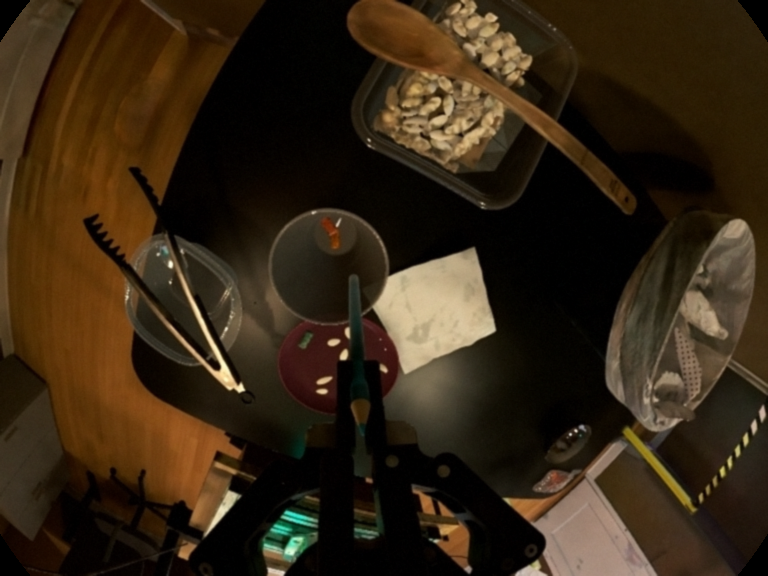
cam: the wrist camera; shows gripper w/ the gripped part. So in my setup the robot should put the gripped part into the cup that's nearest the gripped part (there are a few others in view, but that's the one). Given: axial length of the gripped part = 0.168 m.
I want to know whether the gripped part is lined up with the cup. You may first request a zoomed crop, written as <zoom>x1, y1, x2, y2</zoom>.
<zoom>220, 180, 490, 450</zoom>
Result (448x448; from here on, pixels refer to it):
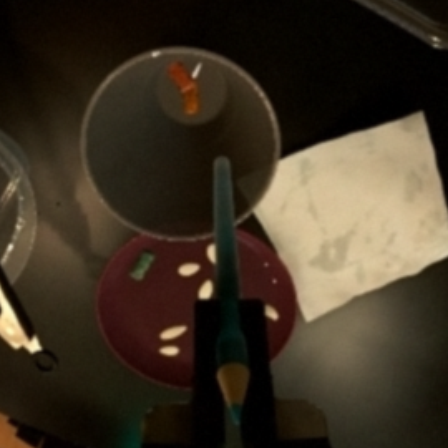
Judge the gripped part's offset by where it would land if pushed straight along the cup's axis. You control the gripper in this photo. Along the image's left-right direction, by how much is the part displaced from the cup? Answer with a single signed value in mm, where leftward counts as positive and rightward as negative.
-21 mm
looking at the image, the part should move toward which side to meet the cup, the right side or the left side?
the left side
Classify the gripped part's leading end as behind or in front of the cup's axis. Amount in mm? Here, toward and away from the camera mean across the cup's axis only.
Behind, 6 mm
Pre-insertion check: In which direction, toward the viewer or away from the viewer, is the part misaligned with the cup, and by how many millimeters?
Away from the viewer, 6 mm
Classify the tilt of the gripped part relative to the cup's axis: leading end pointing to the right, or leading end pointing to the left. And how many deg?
Right, 0.5°
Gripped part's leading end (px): [221, 163]
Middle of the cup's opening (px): [179, 149]
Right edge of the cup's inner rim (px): [275, 154]
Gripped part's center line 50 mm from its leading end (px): [223, 201]
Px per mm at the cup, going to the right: 2.1
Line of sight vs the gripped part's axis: 18.0°
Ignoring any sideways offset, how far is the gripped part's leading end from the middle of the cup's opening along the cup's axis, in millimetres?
Unclear from this far: probably 0 to 20 mm. A closer look would settle it.
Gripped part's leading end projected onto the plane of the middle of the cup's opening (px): [221, 162]
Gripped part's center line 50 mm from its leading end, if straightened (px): [224, 200]
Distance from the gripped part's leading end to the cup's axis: 22 mm
